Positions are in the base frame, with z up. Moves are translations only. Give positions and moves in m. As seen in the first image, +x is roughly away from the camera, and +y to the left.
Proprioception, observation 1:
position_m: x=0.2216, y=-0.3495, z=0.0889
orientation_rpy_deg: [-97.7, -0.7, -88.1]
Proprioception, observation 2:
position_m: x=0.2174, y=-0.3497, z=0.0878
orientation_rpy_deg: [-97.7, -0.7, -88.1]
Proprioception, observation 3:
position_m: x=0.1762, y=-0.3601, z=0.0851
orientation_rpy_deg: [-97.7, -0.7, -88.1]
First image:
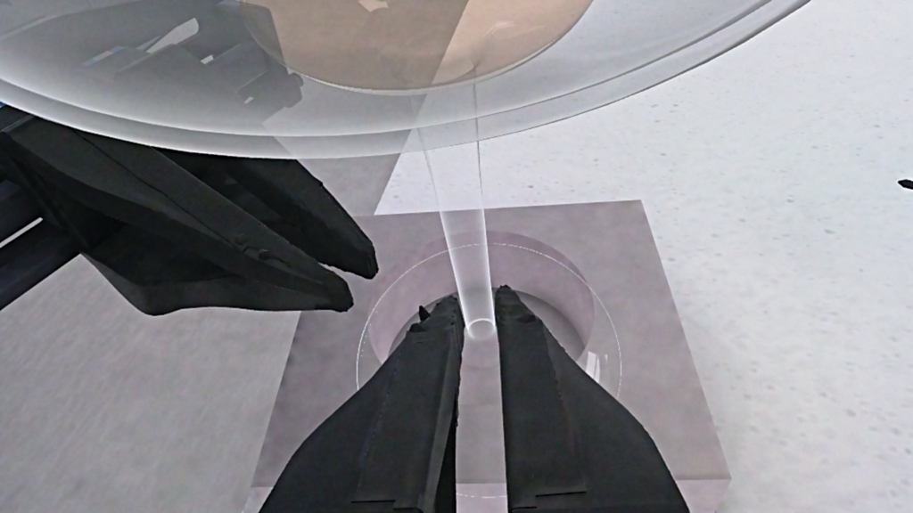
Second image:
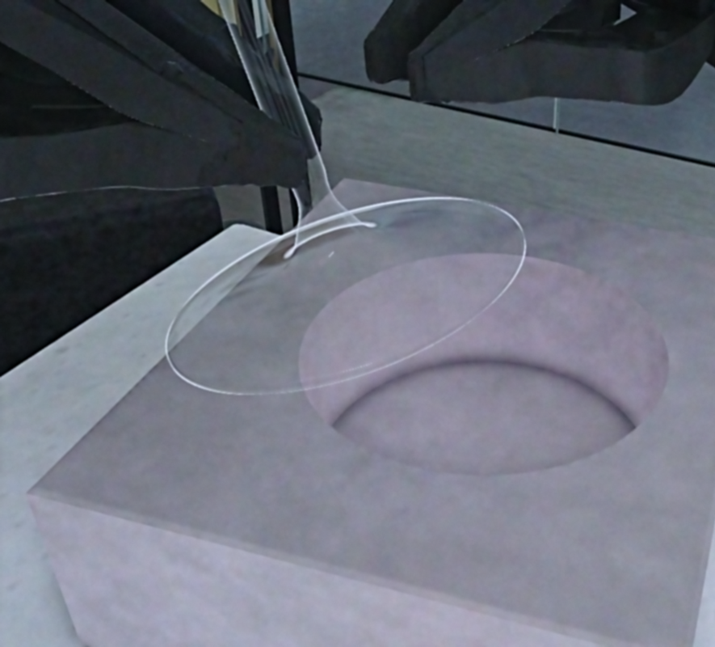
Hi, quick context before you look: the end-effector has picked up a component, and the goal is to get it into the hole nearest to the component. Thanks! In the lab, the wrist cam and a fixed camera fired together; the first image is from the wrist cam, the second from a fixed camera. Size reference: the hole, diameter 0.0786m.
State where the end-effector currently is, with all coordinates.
x=0.1762, y=-0.3601, z=0.0851
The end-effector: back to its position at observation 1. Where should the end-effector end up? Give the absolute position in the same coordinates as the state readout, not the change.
x=0.2216, y=-0.3495, z=0.0889
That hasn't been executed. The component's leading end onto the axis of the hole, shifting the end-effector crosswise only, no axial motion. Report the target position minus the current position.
x=0.0297, y=0.0029, z=0.0000
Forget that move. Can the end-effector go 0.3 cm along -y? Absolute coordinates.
x=0.1762, y=-0.3631, z=0.0851
